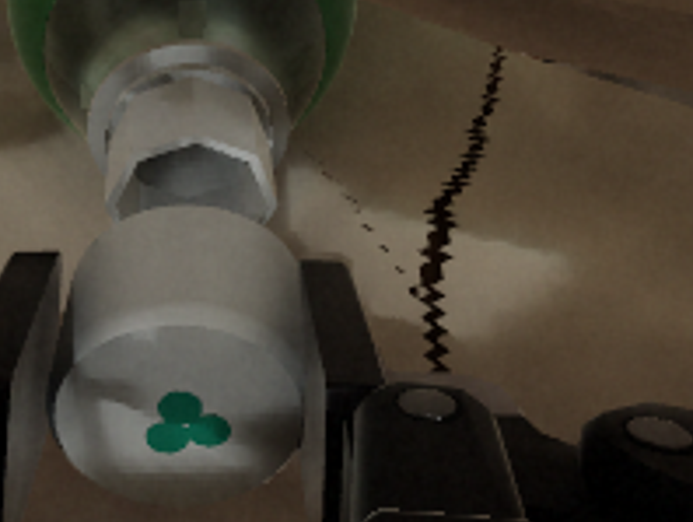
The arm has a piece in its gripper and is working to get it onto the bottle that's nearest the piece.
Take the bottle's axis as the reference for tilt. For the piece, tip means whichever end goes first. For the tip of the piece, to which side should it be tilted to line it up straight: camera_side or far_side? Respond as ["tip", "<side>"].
["tip", "camera_side"]
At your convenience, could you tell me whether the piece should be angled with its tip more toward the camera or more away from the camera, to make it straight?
Toward
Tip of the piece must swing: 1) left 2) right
1
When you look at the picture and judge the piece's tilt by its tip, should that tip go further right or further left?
The tip should go further left.
